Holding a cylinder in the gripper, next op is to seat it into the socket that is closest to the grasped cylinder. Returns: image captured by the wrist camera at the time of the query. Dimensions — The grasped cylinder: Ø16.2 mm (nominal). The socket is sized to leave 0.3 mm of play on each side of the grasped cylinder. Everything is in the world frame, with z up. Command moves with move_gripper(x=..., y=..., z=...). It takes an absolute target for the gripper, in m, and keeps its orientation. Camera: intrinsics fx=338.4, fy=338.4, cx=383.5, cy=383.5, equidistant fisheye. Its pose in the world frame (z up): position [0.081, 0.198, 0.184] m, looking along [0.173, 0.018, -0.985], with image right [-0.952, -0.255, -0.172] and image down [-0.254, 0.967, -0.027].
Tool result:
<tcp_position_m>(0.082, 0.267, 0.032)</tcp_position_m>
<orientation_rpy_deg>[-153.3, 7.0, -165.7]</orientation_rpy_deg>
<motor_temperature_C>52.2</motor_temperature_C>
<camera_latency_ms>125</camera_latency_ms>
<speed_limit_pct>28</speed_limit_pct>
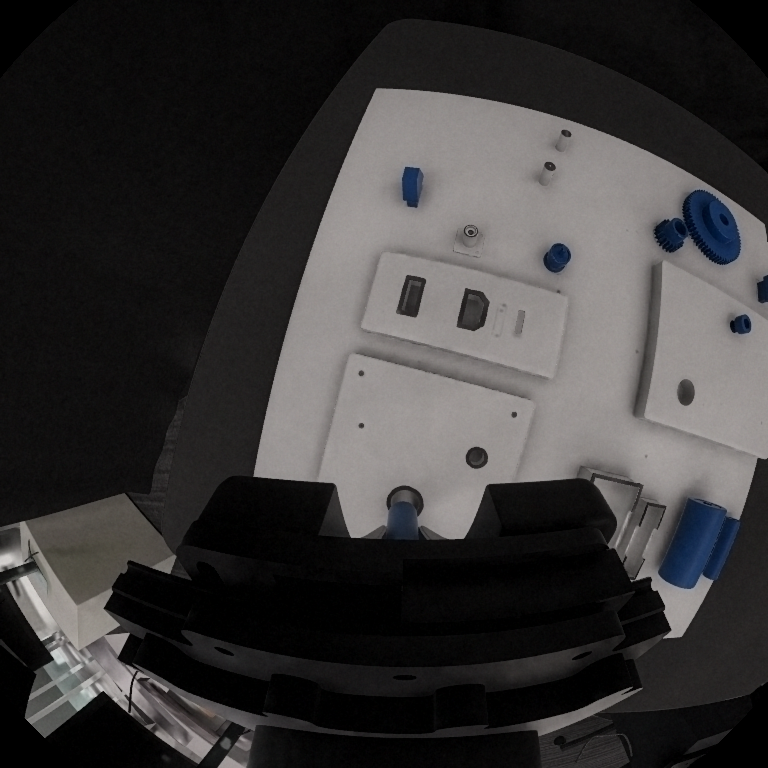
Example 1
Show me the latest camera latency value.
125 ms
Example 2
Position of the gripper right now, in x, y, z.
(0.082, 0.267, 0.032)
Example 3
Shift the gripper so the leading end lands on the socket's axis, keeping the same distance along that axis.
move_gripper(x=0.083, y=0.264, z=0.032)
